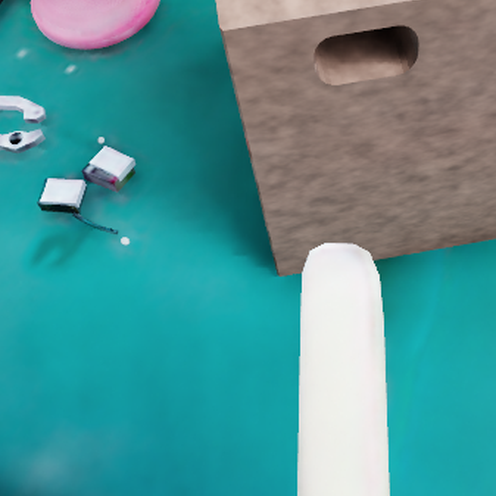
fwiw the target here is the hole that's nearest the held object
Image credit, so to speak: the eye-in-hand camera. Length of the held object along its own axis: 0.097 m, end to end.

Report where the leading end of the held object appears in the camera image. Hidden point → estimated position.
(339, 246)
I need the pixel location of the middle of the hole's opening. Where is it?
(366, 56)
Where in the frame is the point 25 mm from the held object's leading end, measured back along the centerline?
(339, 448)
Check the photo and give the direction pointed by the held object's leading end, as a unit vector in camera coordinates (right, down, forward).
[0.00, -0.94, 0.34]
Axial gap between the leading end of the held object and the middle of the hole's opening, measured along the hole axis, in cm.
2.8 cm
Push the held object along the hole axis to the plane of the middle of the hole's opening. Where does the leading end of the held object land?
(305, 75)
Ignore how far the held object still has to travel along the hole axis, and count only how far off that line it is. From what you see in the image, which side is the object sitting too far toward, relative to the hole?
The left
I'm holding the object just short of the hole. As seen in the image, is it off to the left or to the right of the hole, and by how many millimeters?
To the left, 9 mm
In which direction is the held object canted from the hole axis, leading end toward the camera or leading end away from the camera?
toward
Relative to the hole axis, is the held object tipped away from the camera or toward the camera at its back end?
away
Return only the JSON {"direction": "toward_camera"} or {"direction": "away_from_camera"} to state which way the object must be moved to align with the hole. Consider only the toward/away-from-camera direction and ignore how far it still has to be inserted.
{"direction": "toward_camera"}
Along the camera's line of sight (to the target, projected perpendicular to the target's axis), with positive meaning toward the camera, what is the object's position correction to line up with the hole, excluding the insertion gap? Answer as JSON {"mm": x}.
{"mm": 1}
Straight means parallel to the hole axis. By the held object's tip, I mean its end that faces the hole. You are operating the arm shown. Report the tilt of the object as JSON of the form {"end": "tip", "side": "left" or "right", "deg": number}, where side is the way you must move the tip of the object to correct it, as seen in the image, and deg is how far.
{"end": "tip", "side": "left", "deg": 11}
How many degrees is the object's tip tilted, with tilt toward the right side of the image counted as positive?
11°
